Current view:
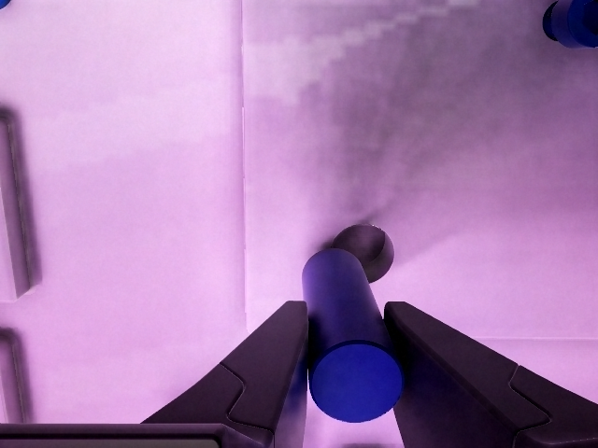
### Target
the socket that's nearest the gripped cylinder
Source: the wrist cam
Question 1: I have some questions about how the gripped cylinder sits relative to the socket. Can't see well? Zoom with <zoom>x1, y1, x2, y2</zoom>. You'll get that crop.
<zoom>230, 160, 460, 390</zoom>
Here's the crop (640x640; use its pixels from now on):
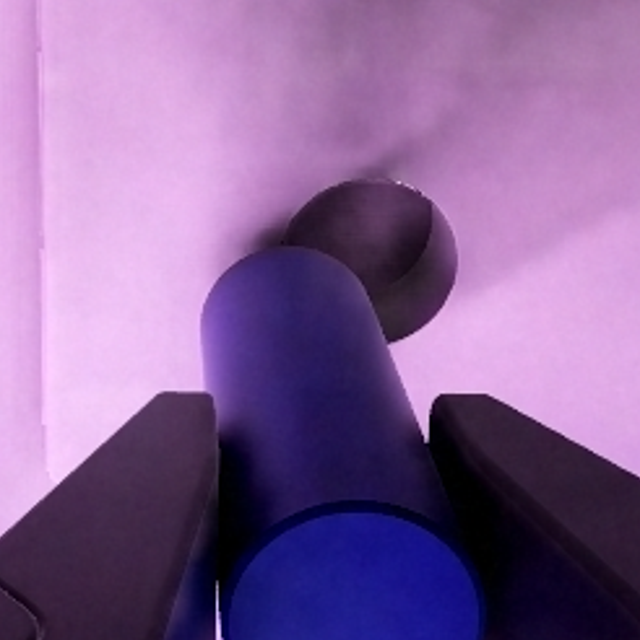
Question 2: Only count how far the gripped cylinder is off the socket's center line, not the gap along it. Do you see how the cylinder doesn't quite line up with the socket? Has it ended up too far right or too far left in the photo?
It's ended up too far left.
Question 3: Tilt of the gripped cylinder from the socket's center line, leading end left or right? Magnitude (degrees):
0°
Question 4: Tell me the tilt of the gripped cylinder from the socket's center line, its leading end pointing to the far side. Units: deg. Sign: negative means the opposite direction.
0
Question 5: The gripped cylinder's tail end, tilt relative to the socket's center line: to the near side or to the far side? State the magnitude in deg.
0°
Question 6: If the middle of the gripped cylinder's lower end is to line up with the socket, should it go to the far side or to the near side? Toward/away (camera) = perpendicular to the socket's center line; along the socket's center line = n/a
near side
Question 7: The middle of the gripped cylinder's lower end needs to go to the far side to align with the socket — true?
no
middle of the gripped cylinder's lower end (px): (286, 326)
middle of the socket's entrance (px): (368, 264)
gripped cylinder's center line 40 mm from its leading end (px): (330, 549)
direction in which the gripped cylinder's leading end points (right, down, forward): [-0.01, -0.27, 0.96]
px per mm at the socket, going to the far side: 9.9
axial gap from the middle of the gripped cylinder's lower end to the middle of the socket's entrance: 0.004 m
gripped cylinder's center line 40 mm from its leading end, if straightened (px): (330, 553)
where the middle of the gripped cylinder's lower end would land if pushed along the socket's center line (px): (283, 310)
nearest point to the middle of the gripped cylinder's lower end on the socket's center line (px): (373, 279)
